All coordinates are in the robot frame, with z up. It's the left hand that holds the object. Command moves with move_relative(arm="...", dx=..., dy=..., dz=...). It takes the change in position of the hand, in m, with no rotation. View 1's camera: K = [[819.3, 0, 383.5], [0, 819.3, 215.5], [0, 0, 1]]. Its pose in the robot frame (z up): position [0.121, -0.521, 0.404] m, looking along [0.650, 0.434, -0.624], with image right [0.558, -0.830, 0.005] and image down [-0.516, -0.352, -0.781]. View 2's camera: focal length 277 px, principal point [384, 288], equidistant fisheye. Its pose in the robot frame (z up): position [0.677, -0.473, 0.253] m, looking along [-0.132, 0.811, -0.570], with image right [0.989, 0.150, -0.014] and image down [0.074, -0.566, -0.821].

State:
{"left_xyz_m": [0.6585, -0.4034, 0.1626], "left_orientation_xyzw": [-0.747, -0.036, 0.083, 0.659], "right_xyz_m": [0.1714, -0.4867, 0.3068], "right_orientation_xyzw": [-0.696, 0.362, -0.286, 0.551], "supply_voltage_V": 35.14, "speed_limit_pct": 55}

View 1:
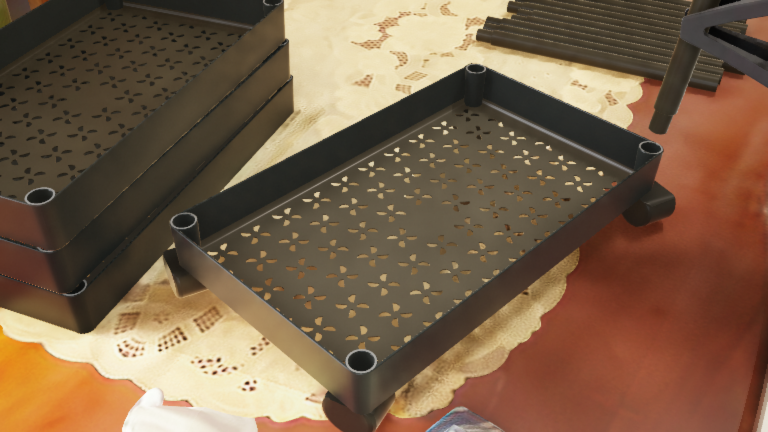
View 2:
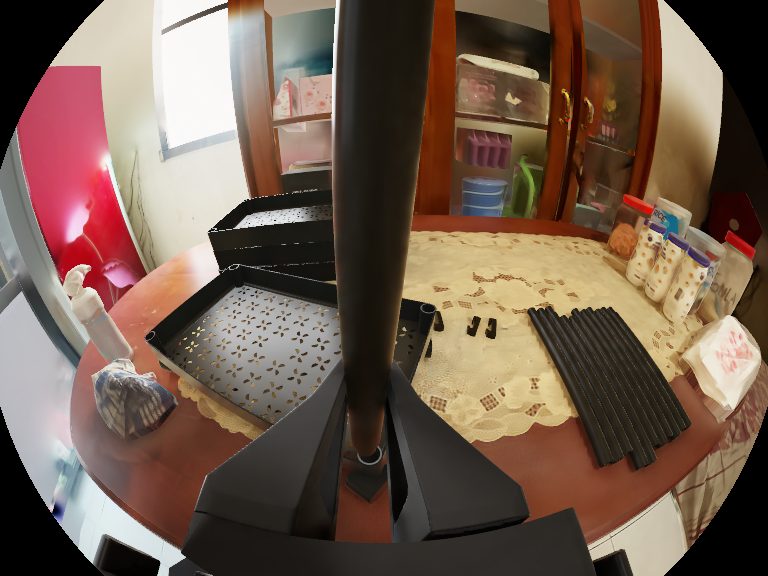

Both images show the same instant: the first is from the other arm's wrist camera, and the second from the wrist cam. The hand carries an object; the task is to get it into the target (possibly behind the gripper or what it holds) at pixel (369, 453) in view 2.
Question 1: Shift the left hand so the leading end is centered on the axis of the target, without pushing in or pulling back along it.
move_relative(arm="left", dx=0.0012, dy=0.0018, dz=0.0000)

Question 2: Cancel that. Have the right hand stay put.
move_relative(arm="right", dx=0.0000, dy=0.0000, dz=0.0000)
